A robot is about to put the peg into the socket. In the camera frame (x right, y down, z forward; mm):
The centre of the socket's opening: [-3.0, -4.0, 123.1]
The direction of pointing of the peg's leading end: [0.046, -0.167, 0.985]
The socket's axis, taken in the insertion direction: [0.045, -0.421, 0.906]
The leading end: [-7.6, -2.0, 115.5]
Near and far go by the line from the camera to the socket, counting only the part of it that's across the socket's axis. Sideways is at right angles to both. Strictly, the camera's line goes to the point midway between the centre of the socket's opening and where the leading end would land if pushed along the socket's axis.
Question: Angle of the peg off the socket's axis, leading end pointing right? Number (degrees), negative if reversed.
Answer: 3

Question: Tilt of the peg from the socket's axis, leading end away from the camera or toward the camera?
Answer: away

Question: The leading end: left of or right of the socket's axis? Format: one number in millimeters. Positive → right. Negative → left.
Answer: -4.5

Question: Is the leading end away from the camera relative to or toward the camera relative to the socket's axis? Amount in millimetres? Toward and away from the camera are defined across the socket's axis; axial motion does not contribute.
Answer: 0.5 mm toward
